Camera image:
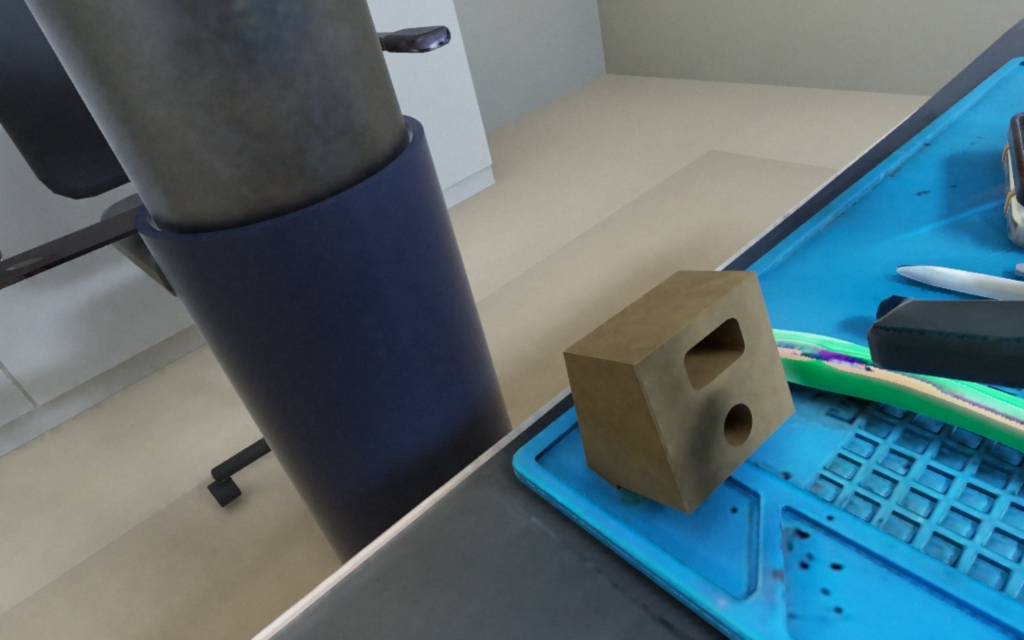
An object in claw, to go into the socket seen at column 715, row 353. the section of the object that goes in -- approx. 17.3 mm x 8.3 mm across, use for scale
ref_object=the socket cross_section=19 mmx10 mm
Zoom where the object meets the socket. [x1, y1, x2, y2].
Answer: [594, 100, 1024, 530]
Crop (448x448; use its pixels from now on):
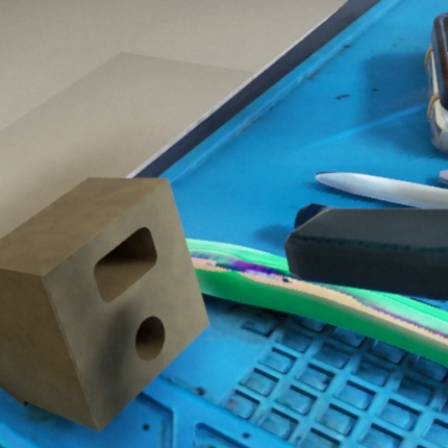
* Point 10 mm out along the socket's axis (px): (167, 270)
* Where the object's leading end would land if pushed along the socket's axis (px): (132, 232)

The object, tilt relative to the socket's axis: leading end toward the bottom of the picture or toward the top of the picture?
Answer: Down
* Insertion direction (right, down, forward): [-0.54, -0.07, 0.84]

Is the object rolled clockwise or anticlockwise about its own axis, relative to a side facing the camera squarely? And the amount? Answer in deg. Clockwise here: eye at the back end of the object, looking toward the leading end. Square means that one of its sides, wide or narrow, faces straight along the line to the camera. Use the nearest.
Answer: 26° anticlockwise
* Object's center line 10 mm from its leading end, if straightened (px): (359, 253)

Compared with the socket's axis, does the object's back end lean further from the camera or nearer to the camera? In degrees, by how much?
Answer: 7° further

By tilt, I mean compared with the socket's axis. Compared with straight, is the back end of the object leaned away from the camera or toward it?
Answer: Away from the camera

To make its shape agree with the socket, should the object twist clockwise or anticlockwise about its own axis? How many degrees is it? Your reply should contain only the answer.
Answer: 5° anticlockwise
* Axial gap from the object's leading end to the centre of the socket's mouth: 33.3 mm
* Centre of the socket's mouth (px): (126, 264)
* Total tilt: 8°
